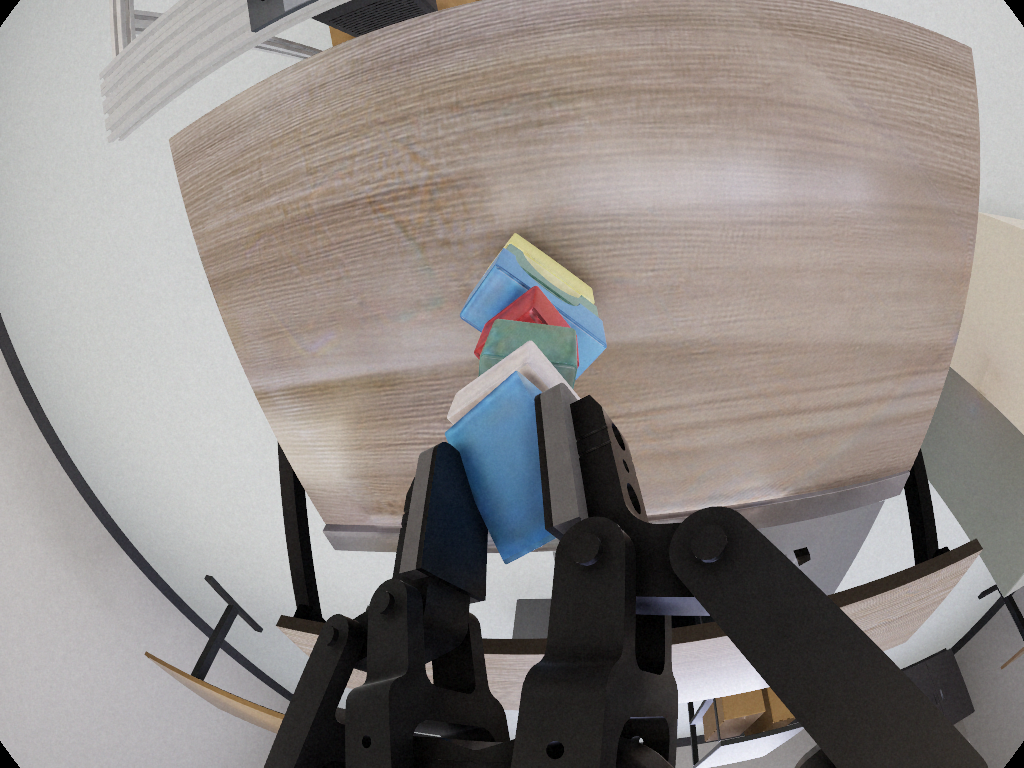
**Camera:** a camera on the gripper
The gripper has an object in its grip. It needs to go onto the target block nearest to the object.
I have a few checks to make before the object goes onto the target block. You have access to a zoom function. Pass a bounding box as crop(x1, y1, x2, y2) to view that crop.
crop(390, 290, 680, 580)
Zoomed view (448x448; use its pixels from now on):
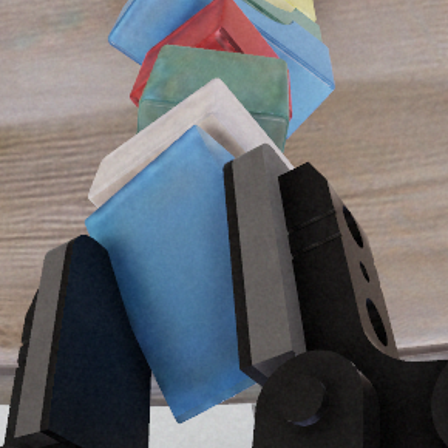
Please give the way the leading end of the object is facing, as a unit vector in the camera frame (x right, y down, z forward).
[0.10, -0.51, 0.86]
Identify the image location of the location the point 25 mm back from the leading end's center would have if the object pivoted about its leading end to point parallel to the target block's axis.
(180,323)
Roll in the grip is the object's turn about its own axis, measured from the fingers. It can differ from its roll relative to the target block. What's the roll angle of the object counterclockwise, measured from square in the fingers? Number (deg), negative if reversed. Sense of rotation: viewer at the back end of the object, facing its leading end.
+12.6
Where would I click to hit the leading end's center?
(196,222)
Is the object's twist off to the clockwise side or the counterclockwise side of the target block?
counterclockwise
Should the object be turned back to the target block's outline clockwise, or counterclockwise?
clockwise
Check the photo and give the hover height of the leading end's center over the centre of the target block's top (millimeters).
3.2 mm
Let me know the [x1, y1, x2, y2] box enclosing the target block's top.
[82, 110, 312, 295]
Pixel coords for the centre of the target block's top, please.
(196,212)
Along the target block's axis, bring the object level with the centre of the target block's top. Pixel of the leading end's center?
(198,211)
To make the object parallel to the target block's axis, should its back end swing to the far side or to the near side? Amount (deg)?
Near side, 0.1°
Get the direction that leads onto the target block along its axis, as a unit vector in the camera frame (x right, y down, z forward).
[0.10, -0.51, 0.86]
